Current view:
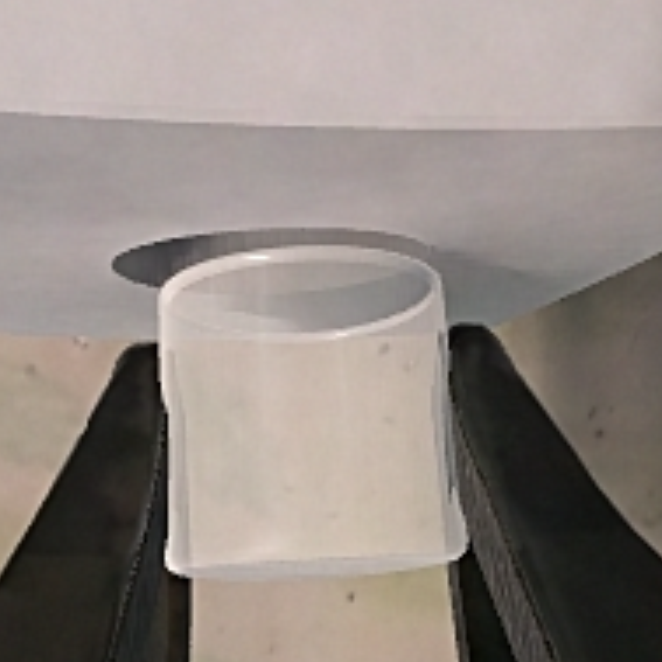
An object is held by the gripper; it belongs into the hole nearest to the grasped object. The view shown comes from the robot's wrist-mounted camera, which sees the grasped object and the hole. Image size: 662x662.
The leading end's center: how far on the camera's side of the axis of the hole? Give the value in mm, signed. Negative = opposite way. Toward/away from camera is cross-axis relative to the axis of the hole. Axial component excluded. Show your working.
Leading end at (300, 295), hole at (270, 265)
Gap along the axis ≈ 2.4 mm
Pushed straight in, it lands at (299, 269)
Its miss has a component of 5.4 px away from the camera
Scale that way ≈ 2.17 px/mm
Offset = 5.4 / 2.17 = 2.5 mm
Answer: -2.5
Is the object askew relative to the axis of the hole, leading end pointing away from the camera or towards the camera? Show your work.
If it were straight, the object would be seen about 80° from end-on
It's seen about 71° from end-on
Its tail end leans 80 - 71 = 9° towards the camera, so its leading end points away from the camera
Answer: Away
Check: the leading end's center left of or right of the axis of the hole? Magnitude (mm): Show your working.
Leading end at (300, 295), hole at (270, 265)
Gap along the axis ≈ 2.4 mm
Pushed straight in, it lands at (299, 269)
Its miss has a component of 28.0 px right
Scale that way ≈ 11.07 px/mm
Offset = 28.0 / 11.07 = 2.5 mm
Answer: Right, 2.5 mm
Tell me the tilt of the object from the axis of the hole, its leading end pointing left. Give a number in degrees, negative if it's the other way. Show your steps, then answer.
Leading end at (300, 295)
20 mm back along its center line: (313, 509)
If it were straight, that would be at (314, 511)
The difference has a component of 1.4 px left
At about 11.75 px/mm, that's 1.4 / 11.75 = 0.1 mm
Its tail end leans asin(0.1 / 20) = 0° that way
Answer: 0
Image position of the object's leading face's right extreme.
(440, 286)
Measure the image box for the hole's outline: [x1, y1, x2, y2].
[110, 228, 430, 294]
